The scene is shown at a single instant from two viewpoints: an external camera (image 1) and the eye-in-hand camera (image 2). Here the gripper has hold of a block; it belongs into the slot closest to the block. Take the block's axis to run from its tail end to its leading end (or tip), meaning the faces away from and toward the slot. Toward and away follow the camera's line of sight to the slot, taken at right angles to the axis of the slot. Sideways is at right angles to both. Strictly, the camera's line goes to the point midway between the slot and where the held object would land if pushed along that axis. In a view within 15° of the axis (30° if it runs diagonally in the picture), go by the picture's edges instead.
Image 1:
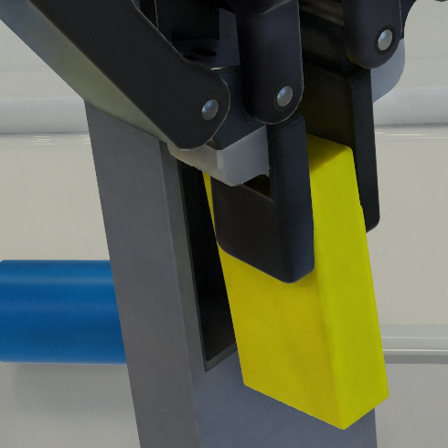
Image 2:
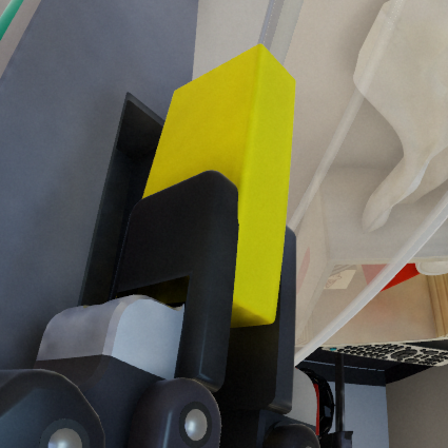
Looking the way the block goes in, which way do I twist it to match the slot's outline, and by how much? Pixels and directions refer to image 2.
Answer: Counterclockwise, 2°
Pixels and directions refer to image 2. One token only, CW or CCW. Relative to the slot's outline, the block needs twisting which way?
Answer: CCW
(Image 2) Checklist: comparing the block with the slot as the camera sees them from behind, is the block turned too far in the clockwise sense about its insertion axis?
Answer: Yes
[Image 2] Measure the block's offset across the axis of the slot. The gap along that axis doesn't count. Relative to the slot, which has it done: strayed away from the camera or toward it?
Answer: away
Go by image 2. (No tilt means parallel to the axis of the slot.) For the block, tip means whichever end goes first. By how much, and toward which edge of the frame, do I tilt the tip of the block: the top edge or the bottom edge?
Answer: 5° toward the bottom edge
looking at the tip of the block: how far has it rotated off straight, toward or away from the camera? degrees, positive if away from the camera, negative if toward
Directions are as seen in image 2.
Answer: +6°
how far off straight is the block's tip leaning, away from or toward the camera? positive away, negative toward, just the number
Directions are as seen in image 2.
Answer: +6°
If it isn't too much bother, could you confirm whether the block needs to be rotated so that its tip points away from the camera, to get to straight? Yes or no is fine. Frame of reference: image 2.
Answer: No
